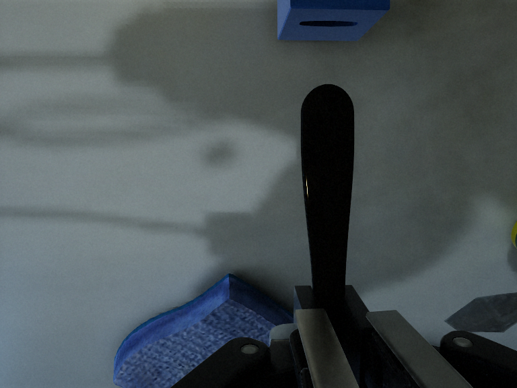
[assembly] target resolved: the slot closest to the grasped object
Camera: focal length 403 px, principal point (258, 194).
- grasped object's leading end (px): (327, 84)
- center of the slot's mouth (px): (328, 23)
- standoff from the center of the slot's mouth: 24.1 mm
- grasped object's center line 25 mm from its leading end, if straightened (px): (327, 154)
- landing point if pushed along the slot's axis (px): (327, 15)
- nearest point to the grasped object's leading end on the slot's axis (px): (328, 89)

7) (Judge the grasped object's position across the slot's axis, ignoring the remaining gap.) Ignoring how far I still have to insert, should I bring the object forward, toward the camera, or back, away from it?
I should bring it back.

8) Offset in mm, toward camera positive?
8.8 mm

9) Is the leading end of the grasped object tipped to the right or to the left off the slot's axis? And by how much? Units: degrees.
1° right

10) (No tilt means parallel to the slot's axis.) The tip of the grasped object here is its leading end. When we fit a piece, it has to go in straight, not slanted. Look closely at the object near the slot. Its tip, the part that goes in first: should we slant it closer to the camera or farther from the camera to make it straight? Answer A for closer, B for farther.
B
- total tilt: 5°
